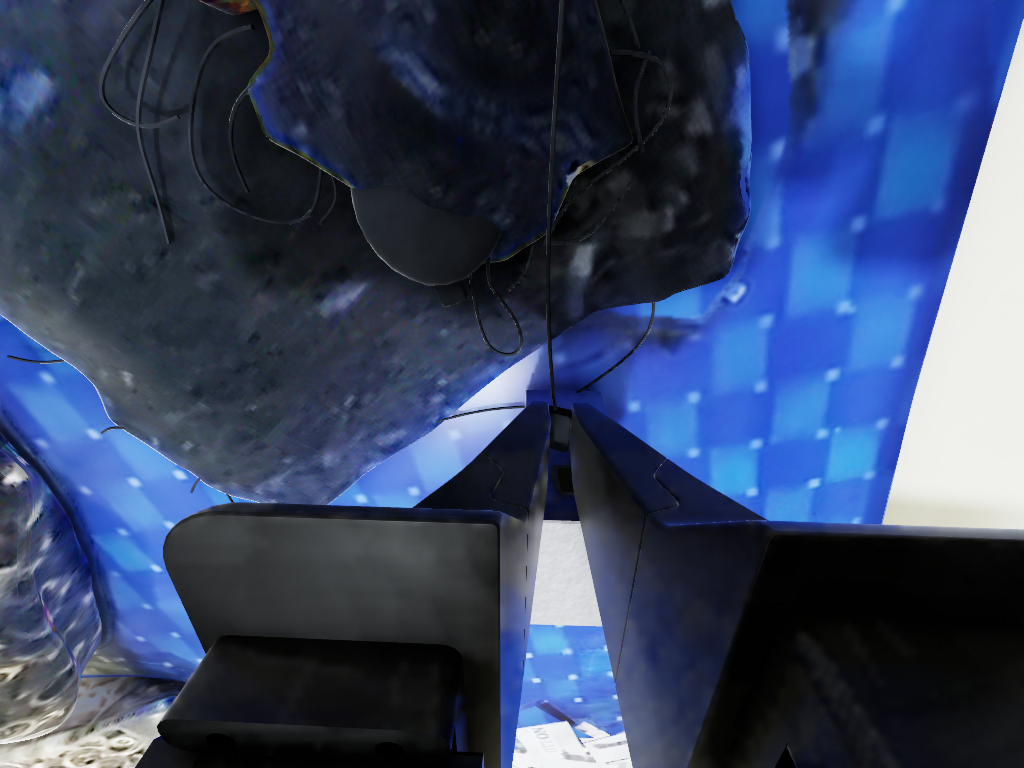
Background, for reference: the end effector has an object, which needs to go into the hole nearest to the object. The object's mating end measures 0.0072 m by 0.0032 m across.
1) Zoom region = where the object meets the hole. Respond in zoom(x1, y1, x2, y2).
zoom(490, 330, 680, 520)
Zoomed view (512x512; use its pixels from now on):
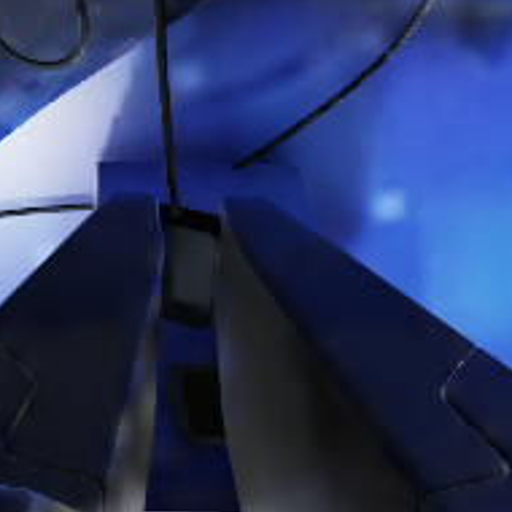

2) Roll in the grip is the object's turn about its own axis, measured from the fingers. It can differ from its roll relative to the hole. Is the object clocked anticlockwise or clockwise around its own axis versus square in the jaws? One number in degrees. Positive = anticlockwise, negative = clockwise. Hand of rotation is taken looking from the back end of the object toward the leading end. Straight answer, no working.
-22

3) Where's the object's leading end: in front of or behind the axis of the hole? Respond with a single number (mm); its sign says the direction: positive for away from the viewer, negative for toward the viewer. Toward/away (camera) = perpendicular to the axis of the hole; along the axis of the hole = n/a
+5.0

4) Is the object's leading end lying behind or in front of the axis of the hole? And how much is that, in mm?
behind, 5.0 mm

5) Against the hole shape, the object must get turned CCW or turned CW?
CCW

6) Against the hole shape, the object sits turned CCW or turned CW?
CW
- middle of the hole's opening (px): (253, 404)
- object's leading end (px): (179, 315)
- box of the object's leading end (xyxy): [138, 297, 219, 334]
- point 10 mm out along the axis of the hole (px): (264, 317)
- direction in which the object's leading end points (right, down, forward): [-0.01, 0.88, 0.47]
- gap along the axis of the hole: 5.3 mm
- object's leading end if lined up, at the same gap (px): (259, 359)
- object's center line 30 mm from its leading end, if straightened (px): (201, 24)
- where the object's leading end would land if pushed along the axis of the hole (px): (175, 359)
